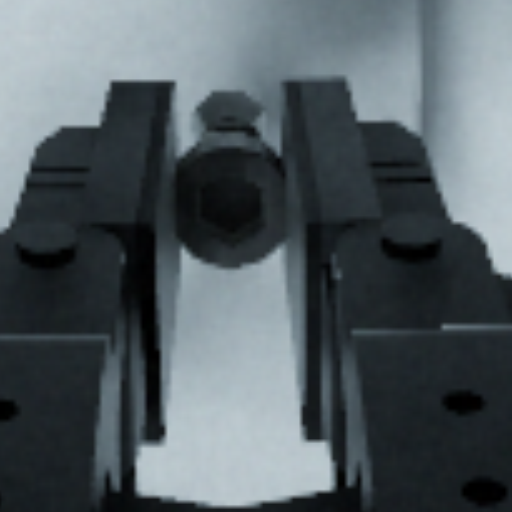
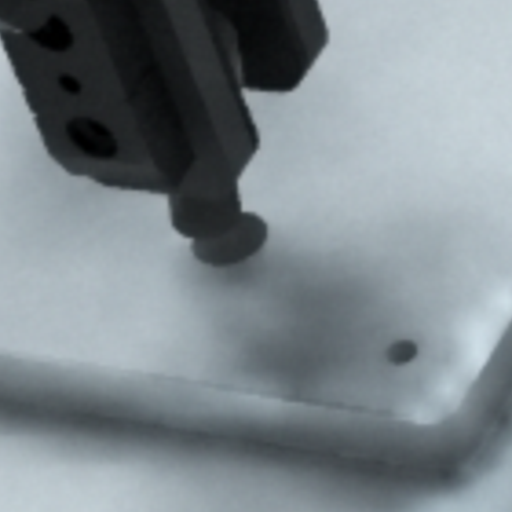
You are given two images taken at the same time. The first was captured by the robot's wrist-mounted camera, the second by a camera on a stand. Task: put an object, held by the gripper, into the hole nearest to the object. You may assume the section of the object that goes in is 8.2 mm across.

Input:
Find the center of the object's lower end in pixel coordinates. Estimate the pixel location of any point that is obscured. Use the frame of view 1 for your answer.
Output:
[230, 151]

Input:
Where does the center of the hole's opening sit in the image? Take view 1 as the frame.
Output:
[228, 126]

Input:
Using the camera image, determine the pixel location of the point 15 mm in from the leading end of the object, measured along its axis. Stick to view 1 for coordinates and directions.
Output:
[230, 179]

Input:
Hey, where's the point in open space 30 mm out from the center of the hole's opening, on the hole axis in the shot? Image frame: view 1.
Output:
[228, 230]

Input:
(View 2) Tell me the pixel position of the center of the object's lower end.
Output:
[206, 216]

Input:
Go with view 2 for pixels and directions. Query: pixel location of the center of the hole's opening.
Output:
[229, 237]

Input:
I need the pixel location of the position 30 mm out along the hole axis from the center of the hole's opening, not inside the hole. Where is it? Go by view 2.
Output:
[160, 43]

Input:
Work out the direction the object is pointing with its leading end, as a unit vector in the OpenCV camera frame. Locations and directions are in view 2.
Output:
[0.07, 0.66, 0.75]

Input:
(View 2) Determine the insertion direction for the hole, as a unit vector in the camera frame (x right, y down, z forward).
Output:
[0.23, 0.70, 0.68]

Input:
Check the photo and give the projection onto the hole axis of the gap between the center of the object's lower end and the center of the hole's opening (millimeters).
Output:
3

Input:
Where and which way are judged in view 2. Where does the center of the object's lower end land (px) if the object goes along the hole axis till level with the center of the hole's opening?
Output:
[214, 237]

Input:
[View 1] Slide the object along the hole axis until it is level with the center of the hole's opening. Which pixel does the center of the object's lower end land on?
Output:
[230, 141]

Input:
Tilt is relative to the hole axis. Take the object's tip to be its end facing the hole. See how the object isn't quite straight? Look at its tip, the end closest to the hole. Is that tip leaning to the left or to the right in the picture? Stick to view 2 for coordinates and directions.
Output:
Left

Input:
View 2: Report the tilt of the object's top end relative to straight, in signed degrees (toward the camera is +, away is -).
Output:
+6°

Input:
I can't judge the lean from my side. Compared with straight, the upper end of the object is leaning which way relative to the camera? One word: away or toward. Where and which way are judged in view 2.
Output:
toward

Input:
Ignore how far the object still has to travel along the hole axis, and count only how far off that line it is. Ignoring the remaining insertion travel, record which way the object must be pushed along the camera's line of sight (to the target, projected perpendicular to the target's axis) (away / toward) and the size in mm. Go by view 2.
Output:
Toward, 1 mm

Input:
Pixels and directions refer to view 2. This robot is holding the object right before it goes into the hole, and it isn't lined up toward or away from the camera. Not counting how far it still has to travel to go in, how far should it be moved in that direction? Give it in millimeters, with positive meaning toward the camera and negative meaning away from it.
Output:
+1 mm

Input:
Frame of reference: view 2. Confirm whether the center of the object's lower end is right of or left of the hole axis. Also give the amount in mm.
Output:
2 mm left

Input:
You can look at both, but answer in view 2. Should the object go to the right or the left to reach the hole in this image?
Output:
The right

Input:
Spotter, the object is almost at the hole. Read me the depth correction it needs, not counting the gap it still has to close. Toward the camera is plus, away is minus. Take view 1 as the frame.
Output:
+2 mm

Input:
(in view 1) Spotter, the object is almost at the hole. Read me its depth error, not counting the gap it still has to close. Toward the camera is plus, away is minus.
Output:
-2 mm
